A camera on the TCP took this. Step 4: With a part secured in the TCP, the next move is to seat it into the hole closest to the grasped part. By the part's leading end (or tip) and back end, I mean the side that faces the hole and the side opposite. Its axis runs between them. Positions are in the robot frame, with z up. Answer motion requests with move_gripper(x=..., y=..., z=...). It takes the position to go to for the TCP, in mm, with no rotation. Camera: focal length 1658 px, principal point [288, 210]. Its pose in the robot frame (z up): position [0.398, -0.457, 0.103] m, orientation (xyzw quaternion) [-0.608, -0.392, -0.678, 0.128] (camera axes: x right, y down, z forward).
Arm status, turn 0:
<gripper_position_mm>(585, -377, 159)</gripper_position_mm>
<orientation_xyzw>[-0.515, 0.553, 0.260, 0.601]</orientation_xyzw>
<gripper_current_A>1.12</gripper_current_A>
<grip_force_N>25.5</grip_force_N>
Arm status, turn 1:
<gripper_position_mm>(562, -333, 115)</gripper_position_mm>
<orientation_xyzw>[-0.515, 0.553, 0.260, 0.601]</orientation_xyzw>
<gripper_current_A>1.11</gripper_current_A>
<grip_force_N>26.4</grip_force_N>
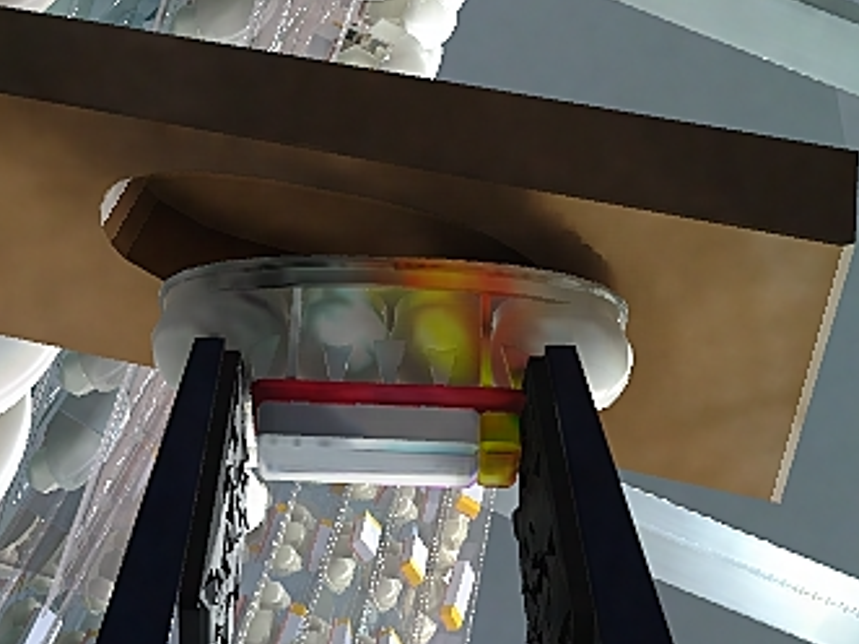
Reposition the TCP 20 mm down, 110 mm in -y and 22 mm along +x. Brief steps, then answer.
Now at (562, -333, 115)
Move by (22, -110, -20)
x: 562 + 22 = 584
y: -333 - 110 = -443
z: 115 - 20 = 95
=> move_gripper(x=584, y=-443, z=95)
